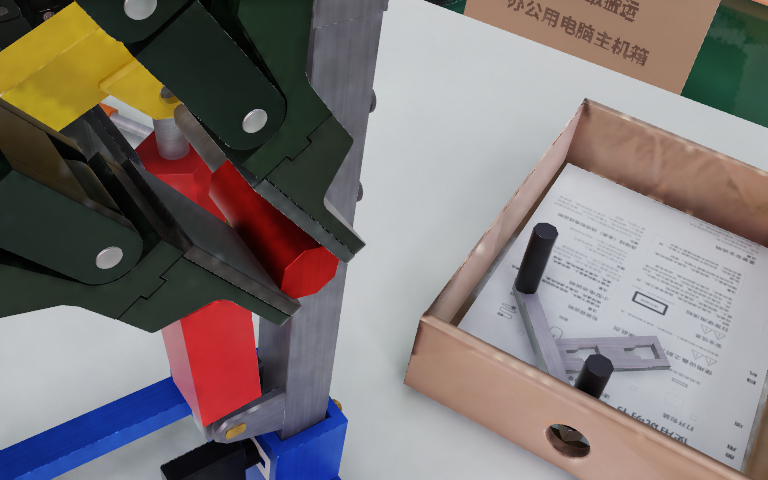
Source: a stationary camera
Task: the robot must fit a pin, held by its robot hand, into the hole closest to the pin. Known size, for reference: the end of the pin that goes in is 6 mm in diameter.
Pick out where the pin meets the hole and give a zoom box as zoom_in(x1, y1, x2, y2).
zoom_in(130, 20, 300, 190)
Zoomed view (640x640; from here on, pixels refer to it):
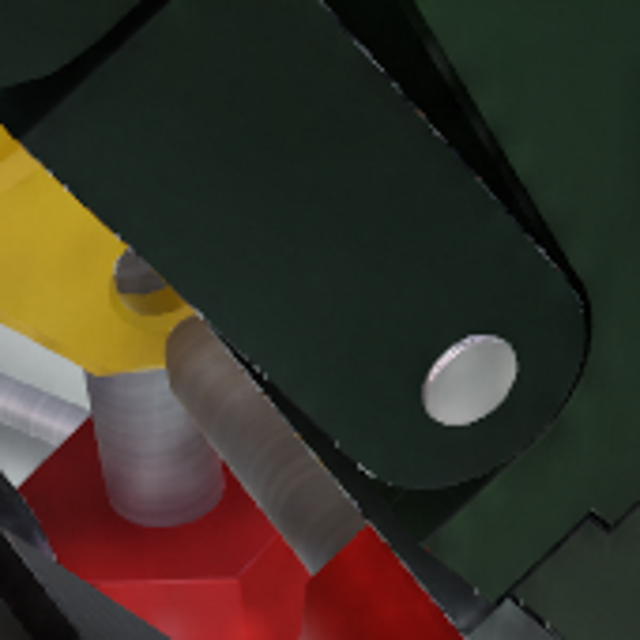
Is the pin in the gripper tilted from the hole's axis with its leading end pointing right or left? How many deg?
Right, 0.6°
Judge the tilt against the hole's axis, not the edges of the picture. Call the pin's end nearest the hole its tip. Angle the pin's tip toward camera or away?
toward
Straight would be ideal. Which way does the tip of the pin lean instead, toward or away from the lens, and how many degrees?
Away from the lens, 3.8°
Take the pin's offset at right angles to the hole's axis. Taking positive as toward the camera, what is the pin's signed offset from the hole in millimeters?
+1.8 mm
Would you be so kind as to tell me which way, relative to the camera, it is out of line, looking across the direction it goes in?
Toward the camera
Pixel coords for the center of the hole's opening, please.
(168, 273)
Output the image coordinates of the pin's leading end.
(199, 344)
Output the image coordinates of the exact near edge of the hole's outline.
(141, 241)
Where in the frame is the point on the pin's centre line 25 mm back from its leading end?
(393, 588)
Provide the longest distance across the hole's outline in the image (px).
109 px
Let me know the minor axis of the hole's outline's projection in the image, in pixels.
82 px
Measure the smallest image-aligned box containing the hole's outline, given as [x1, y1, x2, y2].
[117, 227, 218, 319]
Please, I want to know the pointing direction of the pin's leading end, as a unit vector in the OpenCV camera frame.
[-0.55, -0.61, 0.57]
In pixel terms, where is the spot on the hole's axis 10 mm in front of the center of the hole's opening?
(246, 367)
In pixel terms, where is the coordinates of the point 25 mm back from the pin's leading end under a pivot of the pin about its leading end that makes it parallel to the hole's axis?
(410, 602)
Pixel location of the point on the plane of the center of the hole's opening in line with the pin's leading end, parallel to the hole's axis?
(137, 268)
